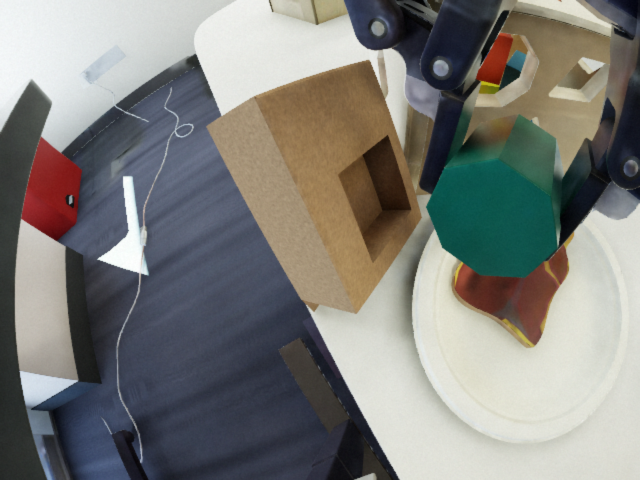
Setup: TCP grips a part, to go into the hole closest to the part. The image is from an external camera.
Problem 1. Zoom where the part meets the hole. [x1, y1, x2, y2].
[270, 30, 590, 350]
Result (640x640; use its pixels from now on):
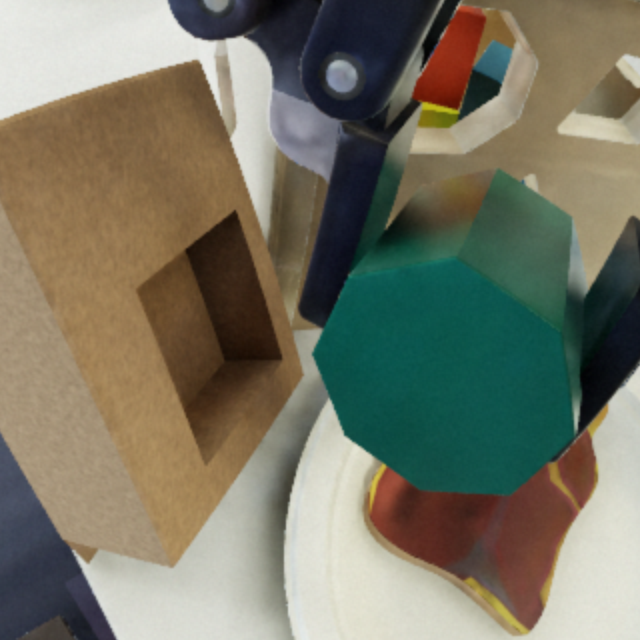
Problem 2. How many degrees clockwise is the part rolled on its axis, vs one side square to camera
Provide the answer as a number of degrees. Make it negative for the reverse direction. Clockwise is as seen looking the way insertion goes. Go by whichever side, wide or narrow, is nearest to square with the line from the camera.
-27
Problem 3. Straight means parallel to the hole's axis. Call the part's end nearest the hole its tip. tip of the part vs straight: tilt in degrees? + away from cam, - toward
+10°
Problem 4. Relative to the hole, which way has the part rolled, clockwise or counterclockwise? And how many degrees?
1 deg counterclockwise
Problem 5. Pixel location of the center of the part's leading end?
(372, 332)
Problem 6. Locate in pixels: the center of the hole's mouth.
(223, 330)
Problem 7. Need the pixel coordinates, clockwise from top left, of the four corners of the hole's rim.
(135, 289), (235, 209), (283, 360), (205, 467)
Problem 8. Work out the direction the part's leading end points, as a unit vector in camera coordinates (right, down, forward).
[-0.58, 0.01, 0.81]
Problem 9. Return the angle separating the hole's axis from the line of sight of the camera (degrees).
58
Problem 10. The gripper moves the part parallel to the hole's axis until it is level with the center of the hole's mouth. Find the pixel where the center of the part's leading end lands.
(220, 338)
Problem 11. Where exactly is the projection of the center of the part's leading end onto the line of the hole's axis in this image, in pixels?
(373, 324)
